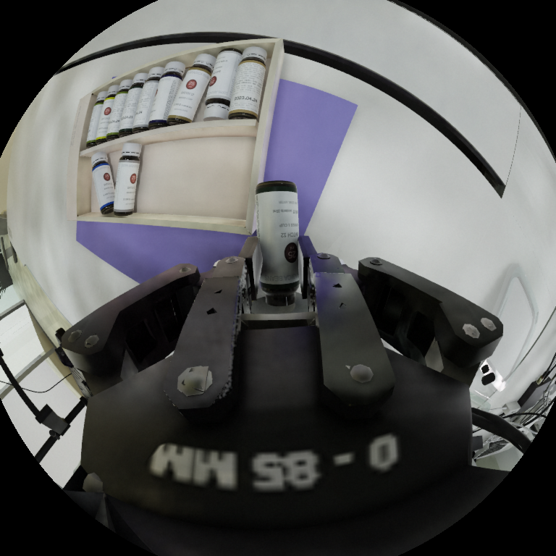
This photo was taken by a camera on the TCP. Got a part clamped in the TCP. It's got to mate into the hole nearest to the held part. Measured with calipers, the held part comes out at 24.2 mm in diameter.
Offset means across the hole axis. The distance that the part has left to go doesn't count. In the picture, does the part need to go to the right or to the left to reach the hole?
It needs to go to the left.
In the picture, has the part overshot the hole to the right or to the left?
It has overshot to the right.
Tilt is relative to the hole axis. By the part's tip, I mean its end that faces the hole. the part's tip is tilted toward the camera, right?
yes
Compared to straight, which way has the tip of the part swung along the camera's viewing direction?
Toward the camera
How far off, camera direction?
3.1 mm too far from the camera.
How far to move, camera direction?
3.1 mm toward the camera.
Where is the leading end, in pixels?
(280, 300)
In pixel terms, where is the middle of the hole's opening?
(272, 305)
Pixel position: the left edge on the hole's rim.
(249, 306)
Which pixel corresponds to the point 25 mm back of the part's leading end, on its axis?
(278, 260)
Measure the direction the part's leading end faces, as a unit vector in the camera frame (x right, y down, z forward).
[0.04, 0.97, 0.25]
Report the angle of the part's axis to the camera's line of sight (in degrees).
69.5
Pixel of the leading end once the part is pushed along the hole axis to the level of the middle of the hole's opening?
(280, 302)
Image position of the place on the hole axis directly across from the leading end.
(272, 303)
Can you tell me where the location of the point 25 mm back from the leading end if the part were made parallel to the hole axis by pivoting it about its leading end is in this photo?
(278, 262)
